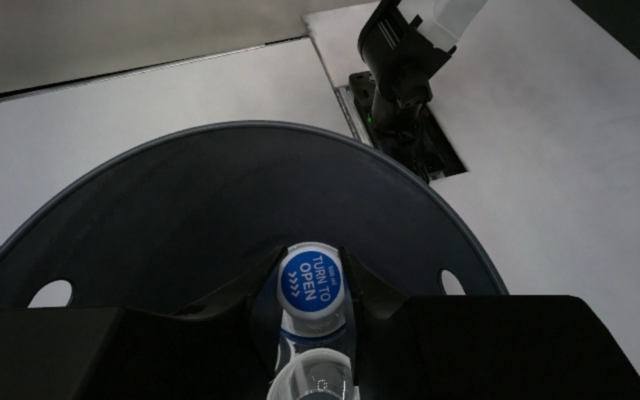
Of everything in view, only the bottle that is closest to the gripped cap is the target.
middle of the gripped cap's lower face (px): (313, 287)
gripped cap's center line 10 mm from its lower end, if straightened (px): (312, 283)
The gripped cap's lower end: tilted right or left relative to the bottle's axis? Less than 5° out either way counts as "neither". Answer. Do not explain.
neither
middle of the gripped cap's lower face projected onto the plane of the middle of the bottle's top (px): (313, 288)
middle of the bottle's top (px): (306, 268)
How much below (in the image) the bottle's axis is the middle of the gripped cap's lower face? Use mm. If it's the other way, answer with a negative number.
9.2
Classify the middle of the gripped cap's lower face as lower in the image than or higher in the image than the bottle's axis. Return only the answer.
lower
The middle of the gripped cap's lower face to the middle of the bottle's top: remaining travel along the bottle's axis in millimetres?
Hard to tell from nearly end-on: about 0 to 15 mm. A side view would help.
